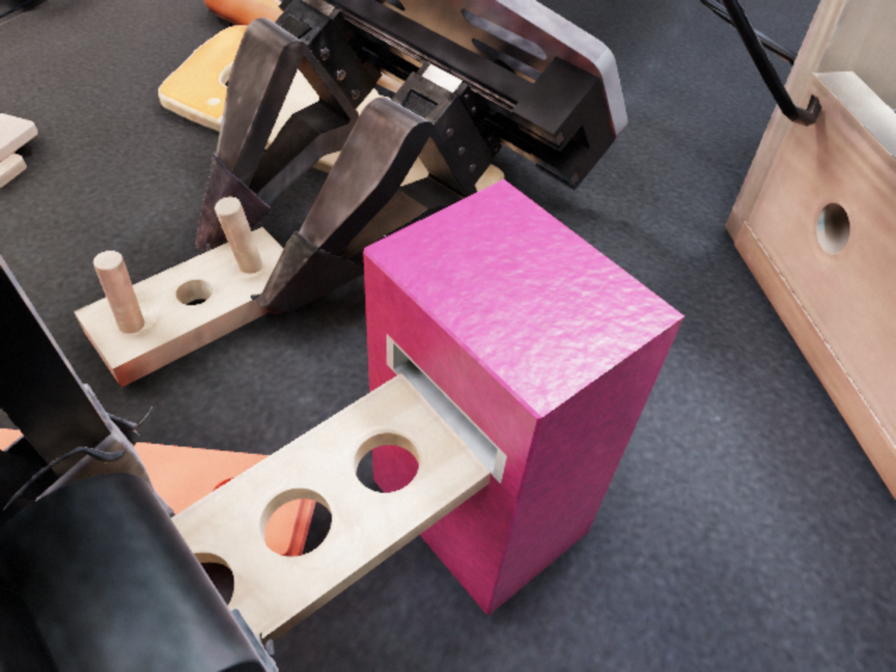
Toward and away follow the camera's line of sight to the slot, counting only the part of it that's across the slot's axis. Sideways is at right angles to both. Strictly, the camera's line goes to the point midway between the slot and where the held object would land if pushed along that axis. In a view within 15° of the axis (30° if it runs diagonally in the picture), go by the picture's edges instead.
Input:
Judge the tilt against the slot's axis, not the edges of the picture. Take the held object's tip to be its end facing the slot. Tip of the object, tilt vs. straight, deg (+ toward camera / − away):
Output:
5°

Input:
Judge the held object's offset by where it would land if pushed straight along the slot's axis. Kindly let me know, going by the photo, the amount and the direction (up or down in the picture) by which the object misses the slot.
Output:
Down, 4 mm
